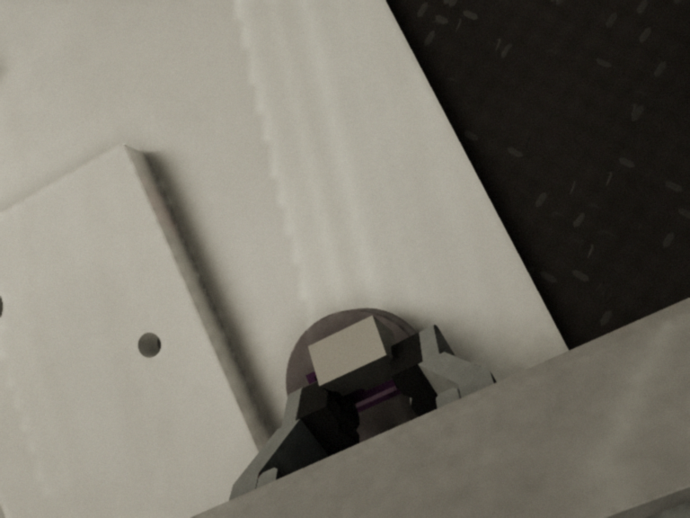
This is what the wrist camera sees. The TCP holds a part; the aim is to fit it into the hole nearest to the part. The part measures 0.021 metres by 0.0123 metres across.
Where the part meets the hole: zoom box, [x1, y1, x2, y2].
[320, 260, 530, 470]
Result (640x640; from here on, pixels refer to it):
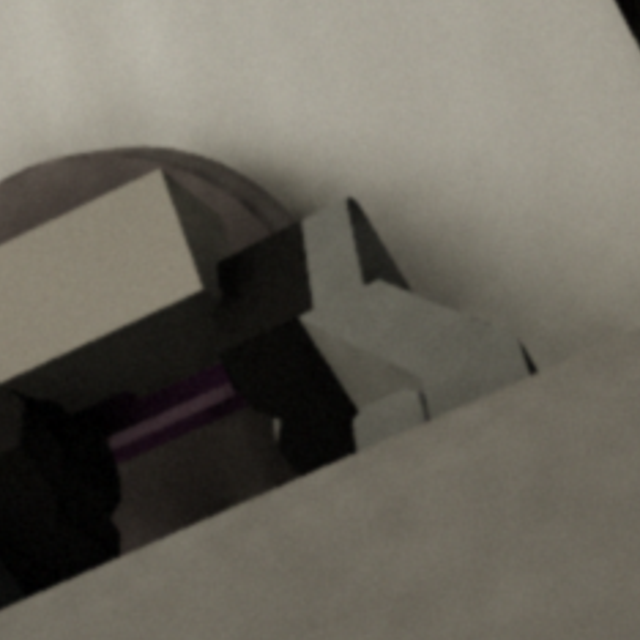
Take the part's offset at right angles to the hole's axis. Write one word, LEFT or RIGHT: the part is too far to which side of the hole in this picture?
RIGHT
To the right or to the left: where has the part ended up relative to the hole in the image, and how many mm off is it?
To the right, 9.2 mm
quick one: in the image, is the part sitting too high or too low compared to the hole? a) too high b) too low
a
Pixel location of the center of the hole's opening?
(107, 374)
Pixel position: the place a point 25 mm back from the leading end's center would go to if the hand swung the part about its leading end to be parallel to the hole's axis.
(144, 373)
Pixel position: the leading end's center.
(183, 336)
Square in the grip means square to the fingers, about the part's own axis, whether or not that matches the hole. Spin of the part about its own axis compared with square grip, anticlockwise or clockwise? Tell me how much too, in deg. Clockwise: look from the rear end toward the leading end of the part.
0 degrees
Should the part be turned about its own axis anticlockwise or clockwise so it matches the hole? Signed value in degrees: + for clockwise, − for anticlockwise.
-1
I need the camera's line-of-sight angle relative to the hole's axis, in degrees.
13 degrees
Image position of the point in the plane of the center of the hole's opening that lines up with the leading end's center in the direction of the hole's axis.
(192, 328)
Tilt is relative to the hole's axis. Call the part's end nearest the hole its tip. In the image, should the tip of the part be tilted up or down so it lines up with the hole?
up
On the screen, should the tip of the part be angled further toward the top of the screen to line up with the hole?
Yes
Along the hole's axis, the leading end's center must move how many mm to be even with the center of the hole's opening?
Unclear when looking along the axis: probably 0 to 18 mm. A side view would help.
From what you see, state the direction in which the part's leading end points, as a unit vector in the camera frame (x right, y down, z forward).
[0.41, 0.37, 0.83]
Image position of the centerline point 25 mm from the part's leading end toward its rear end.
(83, 277)
